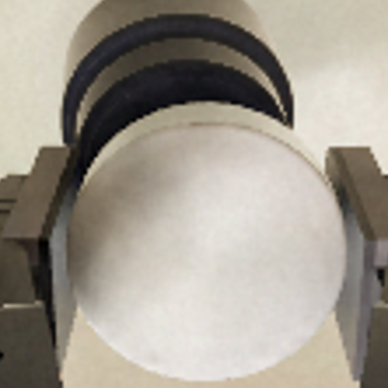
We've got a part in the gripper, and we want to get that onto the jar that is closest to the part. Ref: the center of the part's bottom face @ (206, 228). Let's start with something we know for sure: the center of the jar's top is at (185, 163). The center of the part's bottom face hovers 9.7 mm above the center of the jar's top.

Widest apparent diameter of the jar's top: 215 px
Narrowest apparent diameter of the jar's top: 179 px
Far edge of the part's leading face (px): (224, 343)
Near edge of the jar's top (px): (168, 68)
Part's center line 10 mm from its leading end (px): (206, 253)
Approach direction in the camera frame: [-0.10, -0.40, 0.91]
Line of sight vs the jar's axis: 32.6 deg
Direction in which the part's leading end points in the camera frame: [0.00, -0.14, 0.99]
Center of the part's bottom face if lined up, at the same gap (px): (191, 197)
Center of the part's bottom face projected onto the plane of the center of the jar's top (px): (199, 193)
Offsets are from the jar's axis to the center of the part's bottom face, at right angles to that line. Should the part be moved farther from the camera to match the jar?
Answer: No
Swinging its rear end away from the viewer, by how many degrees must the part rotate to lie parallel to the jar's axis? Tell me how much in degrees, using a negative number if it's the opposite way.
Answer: +16.2
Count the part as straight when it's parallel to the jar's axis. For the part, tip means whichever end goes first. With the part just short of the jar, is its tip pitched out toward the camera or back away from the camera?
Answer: Back away from the camera
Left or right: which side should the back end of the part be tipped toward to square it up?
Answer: Right
